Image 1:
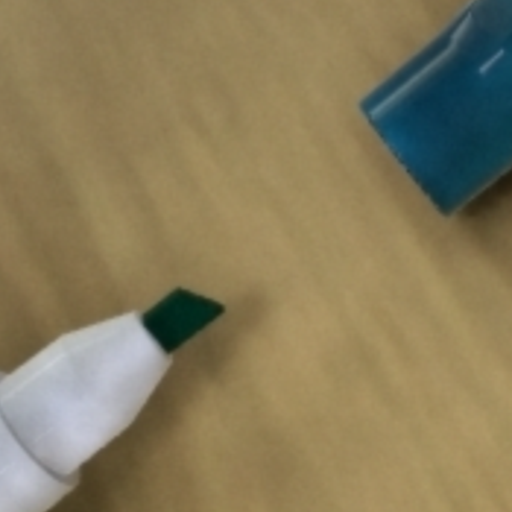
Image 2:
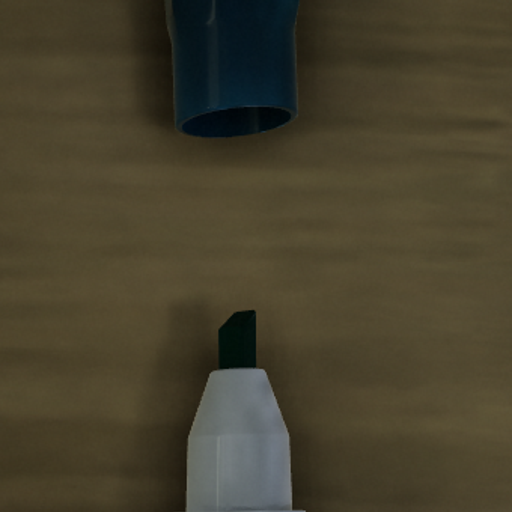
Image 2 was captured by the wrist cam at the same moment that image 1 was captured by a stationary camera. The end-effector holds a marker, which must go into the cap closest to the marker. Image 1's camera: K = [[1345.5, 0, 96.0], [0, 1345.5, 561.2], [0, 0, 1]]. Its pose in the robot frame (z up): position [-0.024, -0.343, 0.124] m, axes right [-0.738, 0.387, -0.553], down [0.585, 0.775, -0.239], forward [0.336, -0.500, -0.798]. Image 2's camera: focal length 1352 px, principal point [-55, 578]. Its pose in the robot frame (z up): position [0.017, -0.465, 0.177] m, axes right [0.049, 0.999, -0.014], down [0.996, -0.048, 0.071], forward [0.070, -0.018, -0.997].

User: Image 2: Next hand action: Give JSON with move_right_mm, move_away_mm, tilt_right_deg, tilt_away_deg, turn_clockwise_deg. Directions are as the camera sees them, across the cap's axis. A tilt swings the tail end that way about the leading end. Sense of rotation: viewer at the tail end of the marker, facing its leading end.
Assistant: {"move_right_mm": 0.3, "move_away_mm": 1.6, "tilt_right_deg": 2, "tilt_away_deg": 2, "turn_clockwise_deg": 0}
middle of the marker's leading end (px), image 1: [216, 298]
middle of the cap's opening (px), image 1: [401, 162]
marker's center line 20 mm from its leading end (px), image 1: [71, 409]
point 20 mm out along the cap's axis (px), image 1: [245, 291]
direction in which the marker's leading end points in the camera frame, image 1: [0.77, -0.55, -0.32]
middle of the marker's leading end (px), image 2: [240, 309]
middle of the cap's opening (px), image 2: [236, 122]
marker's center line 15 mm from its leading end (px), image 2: [241, 433]
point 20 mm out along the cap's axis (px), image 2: [242, 288]
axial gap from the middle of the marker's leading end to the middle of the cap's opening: 23 mm
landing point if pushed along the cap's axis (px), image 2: [233, 119]
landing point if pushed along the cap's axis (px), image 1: [392, 151]

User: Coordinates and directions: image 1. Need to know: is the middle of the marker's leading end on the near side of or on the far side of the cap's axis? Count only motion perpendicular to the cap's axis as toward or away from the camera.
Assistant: near side

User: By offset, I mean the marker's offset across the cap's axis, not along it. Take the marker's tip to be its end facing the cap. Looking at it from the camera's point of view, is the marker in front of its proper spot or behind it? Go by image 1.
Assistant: front

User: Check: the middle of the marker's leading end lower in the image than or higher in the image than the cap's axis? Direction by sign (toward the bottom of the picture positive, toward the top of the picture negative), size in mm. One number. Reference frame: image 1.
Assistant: -1

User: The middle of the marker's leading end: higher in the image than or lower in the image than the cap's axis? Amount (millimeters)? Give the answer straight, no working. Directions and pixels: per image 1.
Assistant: 1 mm higher
